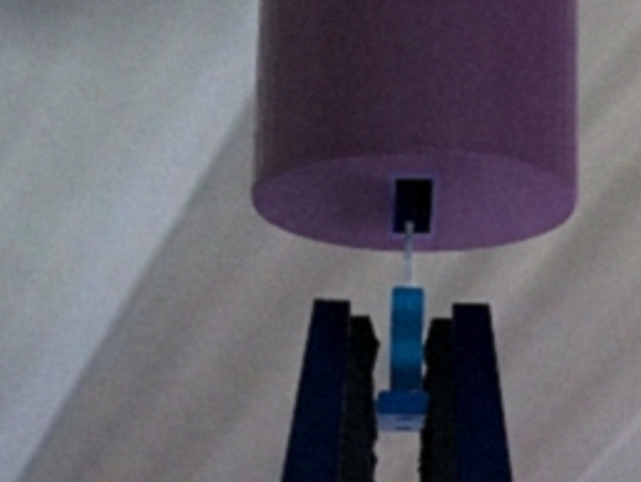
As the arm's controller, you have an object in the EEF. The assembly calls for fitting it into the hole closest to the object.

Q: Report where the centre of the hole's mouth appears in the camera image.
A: (412, 207)
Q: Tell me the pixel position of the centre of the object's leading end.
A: (408, 235)
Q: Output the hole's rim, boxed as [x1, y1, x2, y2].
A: [392, 178, 433, 233]
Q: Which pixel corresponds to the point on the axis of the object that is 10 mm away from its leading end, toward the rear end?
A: (406, 334)
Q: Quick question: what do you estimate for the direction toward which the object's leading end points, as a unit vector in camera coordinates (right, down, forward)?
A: [0.04, -0.99, 0.14]
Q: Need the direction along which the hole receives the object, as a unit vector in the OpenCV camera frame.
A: [0.05, -0.97, 0.23]
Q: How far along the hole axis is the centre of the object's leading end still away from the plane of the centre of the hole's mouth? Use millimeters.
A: 4.4 mm
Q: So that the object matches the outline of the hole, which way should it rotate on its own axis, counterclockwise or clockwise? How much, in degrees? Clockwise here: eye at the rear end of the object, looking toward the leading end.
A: Counterclockwise, 1°
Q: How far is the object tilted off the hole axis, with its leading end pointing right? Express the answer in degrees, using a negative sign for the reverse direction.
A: 0
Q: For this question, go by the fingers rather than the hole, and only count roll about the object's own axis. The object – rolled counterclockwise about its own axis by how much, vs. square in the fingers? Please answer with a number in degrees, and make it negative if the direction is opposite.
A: 0
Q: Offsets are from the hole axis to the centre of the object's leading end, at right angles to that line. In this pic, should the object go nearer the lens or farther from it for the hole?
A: Farther
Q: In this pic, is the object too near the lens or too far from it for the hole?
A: Too near
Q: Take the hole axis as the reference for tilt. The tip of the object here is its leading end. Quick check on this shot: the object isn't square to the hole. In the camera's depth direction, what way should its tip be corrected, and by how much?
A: Away from the camera, 5°
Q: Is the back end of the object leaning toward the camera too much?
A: No
